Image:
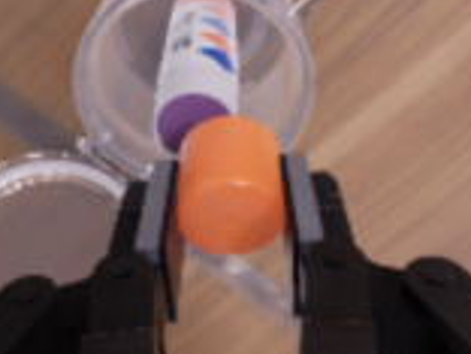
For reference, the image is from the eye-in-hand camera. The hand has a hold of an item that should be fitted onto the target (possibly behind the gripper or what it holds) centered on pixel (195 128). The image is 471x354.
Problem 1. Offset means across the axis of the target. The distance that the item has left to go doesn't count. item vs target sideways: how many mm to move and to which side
10.1 mm, left

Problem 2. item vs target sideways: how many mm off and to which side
10.1 mm, right

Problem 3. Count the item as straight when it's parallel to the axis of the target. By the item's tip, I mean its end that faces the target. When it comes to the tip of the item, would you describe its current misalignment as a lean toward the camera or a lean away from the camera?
Toward

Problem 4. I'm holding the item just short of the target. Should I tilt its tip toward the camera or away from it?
Away from the camera.

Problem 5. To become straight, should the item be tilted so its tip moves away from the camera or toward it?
It should be tilted so its tip moves away from the camera.
